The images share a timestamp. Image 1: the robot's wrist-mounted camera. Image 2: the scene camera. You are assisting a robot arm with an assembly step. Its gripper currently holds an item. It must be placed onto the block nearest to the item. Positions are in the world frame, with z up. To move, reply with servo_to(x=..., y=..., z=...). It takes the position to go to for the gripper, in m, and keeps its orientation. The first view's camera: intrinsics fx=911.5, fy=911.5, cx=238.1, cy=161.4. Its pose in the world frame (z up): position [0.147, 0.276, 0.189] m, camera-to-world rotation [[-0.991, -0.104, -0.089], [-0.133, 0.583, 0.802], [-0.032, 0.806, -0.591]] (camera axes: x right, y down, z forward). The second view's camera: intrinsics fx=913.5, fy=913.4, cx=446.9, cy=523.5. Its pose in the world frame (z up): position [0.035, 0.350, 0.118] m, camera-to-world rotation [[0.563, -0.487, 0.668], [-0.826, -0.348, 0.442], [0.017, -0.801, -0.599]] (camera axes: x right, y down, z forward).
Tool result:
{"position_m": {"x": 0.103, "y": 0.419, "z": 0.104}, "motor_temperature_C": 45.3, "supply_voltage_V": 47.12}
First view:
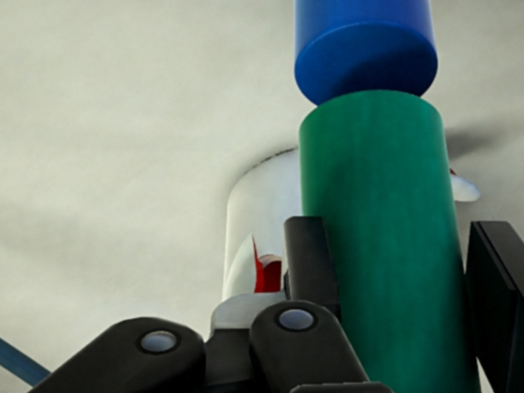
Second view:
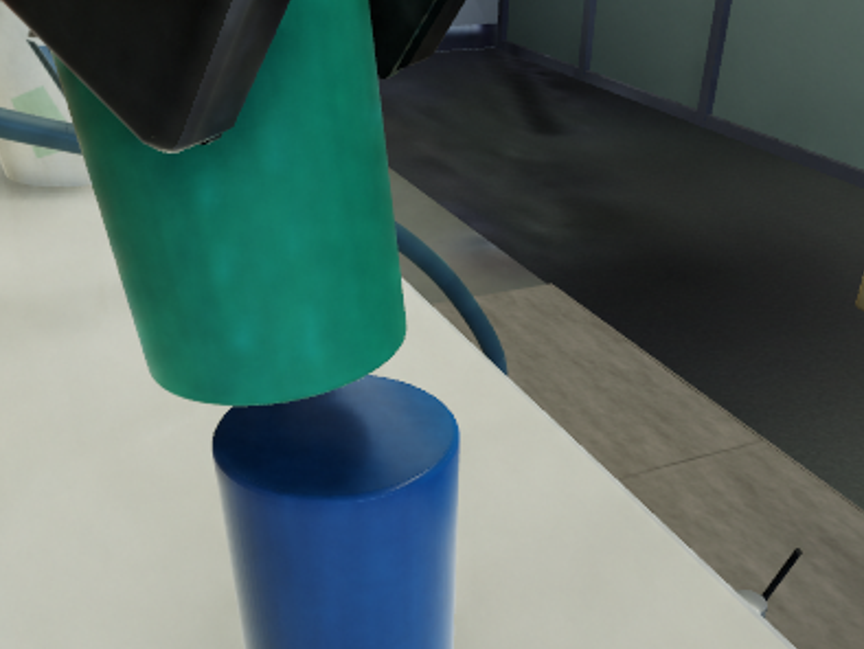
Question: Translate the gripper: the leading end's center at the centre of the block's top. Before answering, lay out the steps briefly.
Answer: Now at {"x": 0.103, "y": 0.419, "z": 0.104}
Move by {"x": 0.002, "y": -0.006, "z": -0.010}
x: 0.103 + 0.002 = 0.105
y: 0.419 - 0.006 = 0.413
z: 0.104 - 0.010 = 0.094
So: servo_to(x=0.105, y=0.413, z=0.094)

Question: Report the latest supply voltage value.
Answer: 47.12 V
